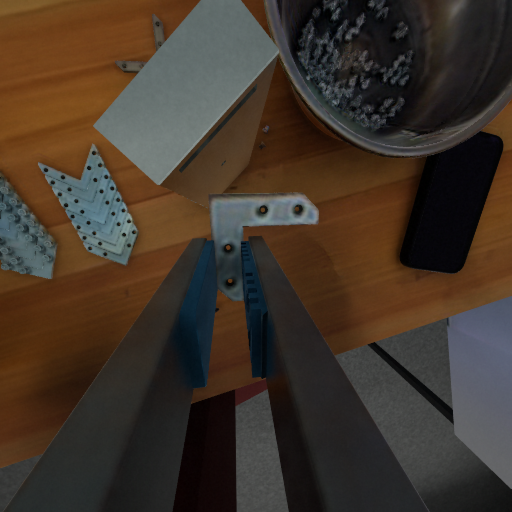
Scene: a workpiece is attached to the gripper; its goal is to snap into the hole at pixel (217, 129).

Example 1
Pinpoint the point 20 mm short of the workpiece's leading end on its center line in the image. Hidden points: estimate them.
(245, 229)
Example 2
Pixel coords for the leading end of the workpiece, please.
(208, 194)
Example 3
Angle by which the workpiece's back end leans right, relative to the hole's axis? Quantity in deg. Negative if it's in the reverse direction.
1
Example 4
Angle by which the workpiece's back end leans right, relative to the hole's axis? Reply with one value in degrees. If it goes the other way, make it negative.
1
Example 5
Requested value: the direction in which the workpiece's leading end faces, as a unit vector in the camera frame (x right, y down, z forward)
[-0.72, -0.66, -0.21]
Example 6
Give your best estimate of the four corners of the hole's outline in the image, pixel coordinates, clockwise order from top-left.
(257, 82), (256, 89), (181, 172), (178, 170)
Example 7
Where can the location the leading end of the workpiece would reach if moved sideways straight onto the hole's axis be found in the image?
(242, 155)
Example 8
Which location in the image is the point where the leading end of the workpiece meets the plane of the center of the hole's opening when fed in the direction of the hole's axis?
(184, 170)
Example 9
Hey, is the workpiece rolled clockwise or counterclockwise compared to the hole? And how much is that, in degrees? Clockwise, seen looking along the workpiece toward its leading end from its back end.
0°
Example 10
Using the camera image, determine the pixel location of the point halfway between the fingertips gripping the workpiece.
(229, 262)
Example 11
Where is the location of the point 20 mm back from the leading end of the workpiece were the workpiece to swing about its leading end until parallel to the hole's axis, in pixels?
(245, 229)
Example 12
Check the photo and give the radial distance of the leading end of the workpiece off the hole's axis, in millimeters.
19.3
